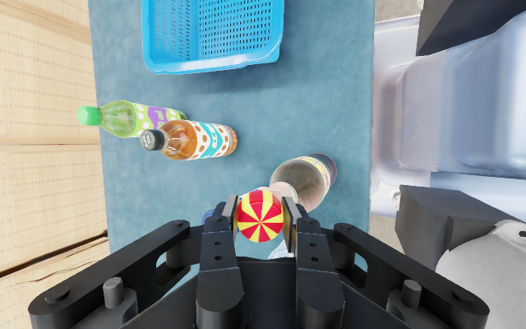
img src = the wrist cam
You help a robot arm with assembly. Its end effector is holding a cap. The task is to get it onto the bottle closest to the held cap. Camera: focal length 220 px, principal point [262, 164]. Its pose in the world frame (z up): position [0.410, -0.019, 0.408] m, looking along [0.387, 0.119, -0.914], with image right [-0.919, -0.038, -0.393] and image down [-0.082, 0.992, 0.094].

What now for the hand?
Tilt the cap's rear end 25° left and 6° up in the image, pivoting on its leading end. Shift the cap 2 mm down in the image. Then slide it straight on.
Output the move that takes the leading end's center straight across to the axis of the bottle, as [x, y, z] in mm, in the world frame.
[0.0, 2.3, 0.0]
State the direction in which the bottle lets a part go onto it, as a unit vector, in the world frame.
[0.00, 0.00, -1.00]
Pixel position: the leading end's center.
[260, 210]
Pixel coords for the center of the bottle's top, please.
[273, 203]
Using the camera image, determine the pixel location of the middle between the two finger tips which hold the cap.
[260, 212]
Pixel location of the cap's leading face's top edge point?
[260, 189]
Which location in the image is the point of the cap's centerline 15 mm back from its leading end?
[260, 220]
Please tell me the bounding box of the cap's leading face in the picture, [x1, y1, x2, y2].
[237, 189, 282, 231]
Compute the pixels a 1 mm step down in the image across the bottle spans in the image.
1.2
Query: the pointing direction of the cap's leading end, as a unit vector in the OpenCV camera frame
[-0.03, -0.21, 0.98]
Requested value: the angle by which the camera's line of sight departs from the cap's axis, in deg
24°
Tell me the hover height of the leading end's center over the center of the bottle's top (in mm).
29 mm
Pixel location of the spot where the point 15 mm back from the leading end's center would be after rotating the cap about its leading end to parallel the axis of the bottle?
[250, 217]
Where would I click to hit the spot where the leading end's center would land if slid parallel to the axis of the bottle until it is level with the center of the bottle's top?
[274, 200]
